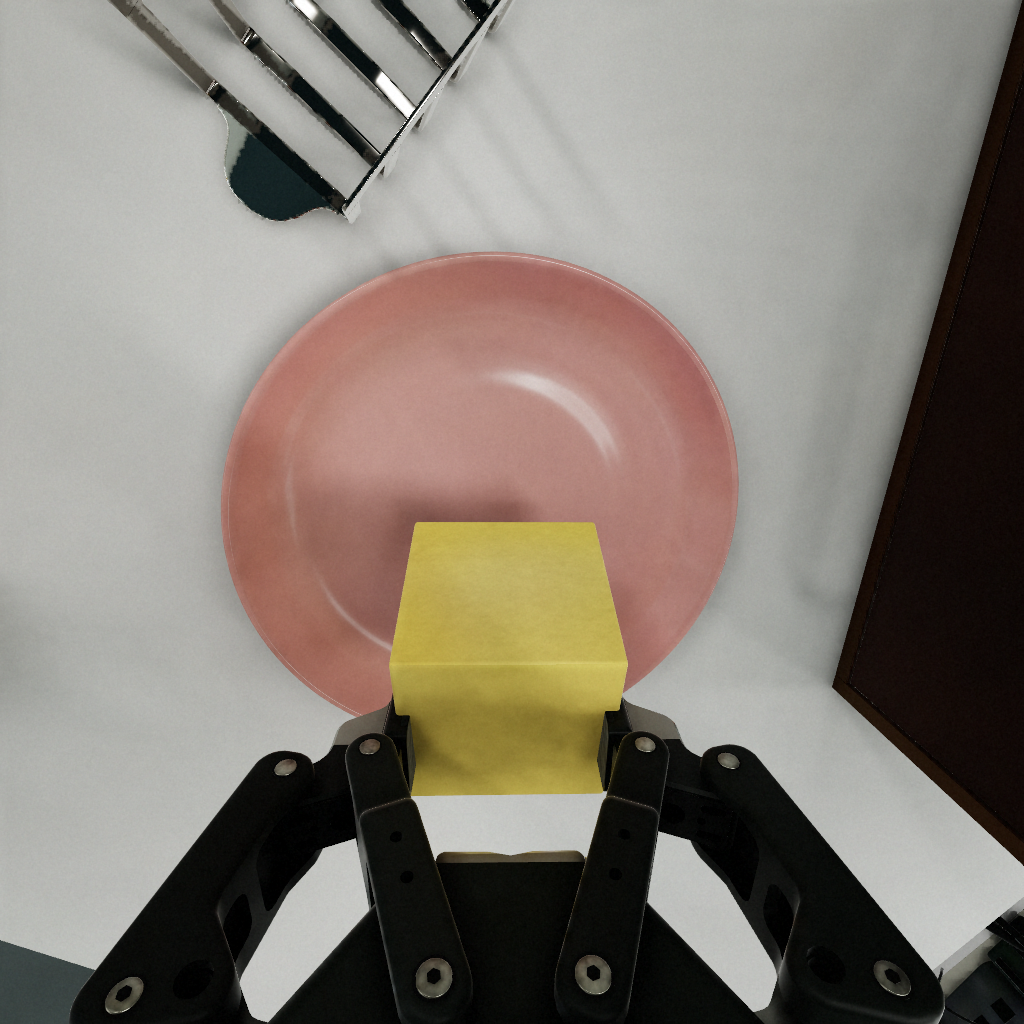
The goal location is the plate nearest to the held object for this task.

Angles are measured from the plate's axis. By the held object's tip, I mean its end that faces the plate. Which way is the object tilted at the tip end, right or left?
Right

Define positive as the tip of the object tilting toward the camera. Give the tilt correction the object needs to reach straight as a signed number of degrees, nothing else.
-11

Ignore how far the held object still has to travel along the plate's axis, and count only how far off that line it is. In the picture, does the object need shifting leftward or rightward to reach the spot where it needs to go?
It needs shifting rightward.

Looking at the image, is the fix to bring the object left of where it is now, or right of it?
The fix is to bring it right.

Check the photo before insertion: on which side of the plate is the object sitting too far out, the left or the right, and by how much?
The left, 4.8 mm

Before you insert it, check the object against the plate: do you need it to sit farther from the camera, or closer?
Closer
